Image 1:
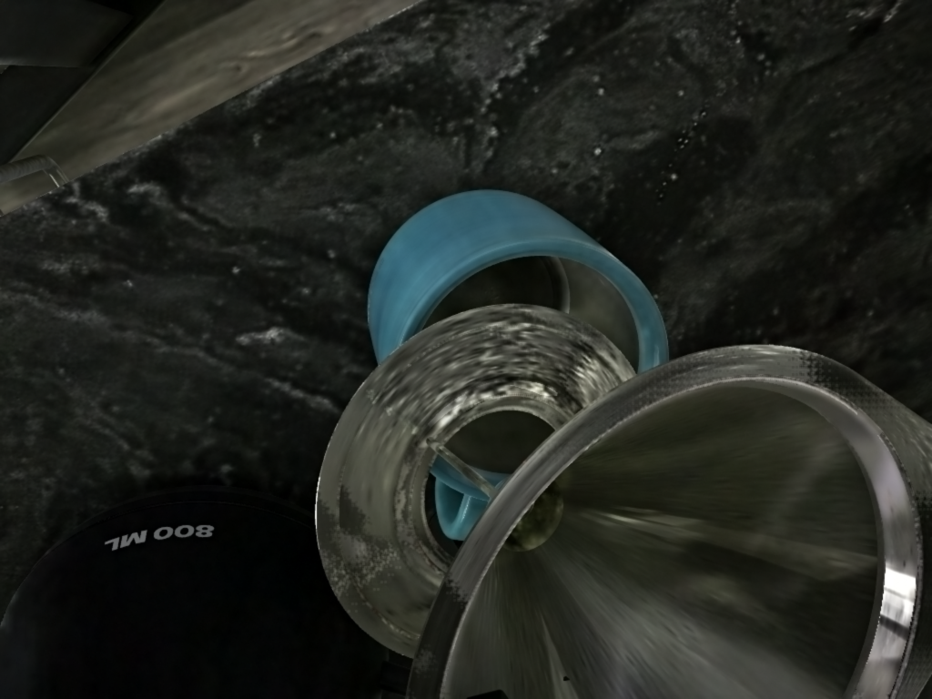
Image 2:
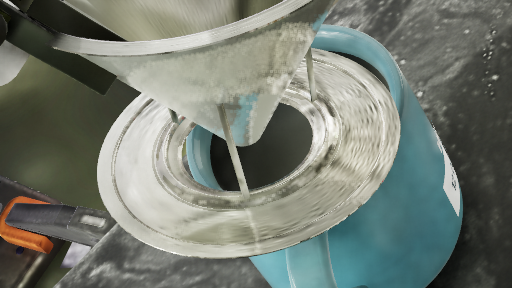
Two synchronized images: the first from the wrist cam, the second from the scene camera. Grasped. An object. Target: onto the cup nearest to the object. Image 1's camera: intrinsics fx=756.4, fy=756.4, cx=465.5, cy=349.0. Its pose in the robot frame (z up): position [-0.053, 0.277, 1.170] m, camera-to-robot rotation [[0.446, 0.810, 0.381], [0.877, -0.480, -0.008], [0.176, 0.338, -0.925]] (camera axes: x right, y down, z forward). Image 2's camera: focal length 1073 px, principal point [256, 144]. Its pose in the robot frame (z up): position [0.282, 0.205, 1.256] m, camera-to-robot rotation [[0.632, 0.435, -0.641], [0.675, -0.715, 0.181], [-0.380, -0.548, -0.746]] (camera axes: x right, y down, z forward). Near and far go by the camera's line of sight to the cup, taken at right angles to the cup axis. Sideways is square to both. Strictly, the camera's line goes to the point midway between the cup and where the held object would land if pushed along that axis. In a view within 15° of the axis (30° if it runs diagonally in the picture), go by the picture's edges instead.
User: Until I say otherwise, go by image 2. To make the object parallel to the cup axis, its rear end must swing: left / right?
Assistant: left

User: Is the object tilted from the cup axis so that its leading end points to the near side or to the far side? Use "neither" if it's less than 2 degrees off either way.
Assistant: near side

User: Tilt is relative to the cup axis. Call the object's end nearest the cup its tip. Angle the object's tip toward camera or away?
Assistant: away

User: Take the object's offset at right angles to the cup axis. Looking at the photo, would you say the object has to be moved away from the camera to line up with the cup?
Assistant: Yes

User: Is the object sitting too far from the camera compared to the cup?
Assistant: No

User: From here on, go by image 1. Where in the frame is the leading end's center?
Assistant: [499, 488]

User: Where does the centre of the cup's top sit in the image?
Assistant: [535, 380]

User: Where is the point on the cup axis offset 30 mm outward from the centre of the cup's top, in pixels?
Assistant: [566, 426]

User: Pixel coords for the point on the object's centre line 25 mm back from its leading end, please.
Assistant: [546, 524]

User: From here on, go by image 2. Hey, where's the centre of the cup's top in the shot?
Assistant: [290, 114]

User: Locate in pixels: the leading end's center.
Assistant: [247, 145]

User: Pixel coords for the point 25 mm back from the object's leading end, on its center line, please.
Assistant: [231, 86]

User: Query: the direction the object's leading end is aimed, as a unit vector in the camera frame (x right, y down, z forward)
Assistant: [0.19, 0.73, 0.66]

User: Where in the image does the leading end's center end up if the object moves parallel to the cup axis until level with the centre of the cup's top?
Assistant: [270, 177]

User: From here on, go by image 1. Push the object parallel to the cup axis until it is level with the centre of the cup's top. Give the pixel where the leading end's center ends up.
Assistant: [484, 453]

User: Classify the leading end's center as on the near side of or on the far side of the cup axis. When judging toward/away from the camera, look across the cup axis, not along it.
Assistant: far side

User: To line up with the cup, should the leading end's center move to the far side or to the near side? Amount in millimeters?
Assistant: near side, 12.9 mm

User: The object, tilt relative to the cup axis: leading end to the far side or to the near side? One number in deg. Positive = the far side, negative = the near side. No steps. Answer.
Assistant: 1
